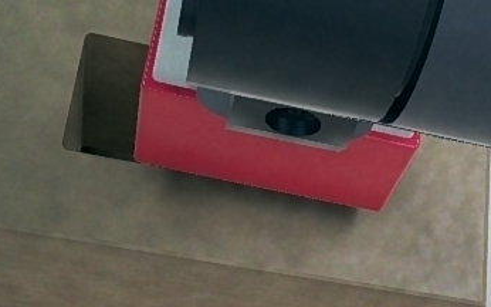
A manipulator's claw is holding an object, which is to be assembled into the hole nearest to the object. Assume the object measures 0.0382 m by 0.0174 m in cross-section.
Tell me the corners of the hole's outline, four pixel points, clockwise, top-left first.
(85, 31), (345, 87), (334, 199), (60, 148)

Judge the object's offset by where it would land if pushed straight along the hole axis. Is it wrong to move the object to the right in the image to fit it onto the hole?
Yes

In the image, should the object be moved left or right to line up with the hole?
Left

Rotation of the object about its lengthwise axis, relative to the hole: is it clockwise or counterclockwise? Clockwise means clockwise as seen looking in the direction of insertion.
clockwise

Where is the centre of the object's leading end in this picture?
(269, 139)

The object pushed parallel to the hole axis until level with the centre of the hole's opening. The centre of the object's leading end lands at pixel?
(262, 156)

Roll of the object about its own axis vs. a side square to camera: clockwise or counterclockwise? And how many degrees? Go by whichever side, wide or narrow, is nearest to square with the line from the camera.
counterclockwise, 7.6°

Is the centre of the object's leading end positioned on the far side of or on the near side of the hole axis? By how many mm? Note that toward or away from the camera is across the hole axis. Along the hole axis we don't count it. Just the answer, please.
near side, 4 mm

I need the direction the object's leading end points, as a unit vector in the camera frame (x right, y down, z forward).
[-0.32, 0.37, 0.87]
